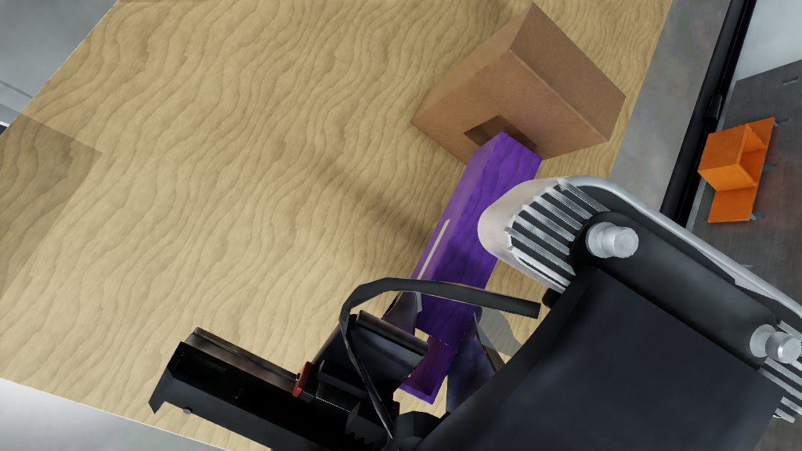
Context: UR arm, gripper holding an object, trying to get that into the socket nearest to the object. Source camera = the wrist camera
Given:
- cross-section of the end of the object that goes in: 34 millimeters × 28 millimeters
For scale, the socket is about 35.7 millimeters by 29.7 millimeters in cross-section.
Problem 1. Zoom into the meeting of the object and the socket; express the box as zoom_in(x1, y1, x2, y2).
zoom_in(350, 10, 700, 360)
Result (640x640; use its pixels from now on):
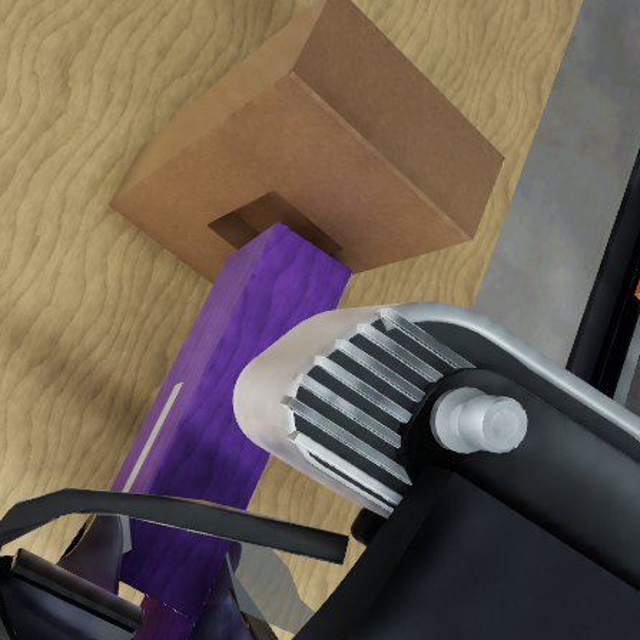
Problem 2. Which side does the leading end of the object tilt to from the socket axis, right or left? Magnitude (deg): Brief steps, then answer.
Leading end at (286, 263)
50 mm back along its center line: (222, 398)
If it were straight, that would be at (223, 398)
The difference has a component of 1.4 px left
At about 3.38 px/mm, that's 1.4 / 3.38 = 0.4 mm
Its back end leans asin(0.4 / 50) = 0° that way
Answer: 0°
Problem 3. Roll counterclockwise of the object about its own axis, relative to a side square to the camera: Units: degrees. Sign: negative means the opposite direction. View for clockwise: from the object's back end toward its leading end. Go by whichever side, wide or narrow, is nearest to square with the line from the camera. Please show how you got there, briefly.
Across its leading end, its midline runs from (251, 239) to (321, 286)
Square to the camera, that would run from (246, 245) to (328, 280)
So it's rolled about 20° clockwise
Answer: -20
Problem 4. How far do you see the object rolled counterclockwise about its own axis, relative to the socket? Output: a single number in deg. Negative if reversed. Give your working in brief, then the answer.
Across its leading end, its midline runs from (251, 239) to (321, 286)
Matched to the socket, that would run from (254, 237) to (317, 287)
So it's rolled about 9° counterclockwise
Answer: 9
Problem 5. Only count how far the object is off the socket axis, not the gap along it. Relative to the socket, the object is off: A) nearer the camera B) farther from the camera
B
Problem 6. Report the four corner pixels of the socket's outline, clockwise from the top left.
(205, 224), (274, 189), (344, 249), (269, 275)
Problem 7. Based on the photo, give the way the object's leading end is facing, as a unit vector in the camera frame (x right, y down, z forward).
[0.46, -0.86, 0.24]
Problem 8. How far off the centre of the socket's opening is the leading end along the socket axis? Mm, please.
5.3 mm
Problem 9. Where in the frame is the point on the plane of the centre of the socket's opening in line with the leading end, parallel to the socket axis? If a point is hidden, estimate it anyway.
(293, 249)
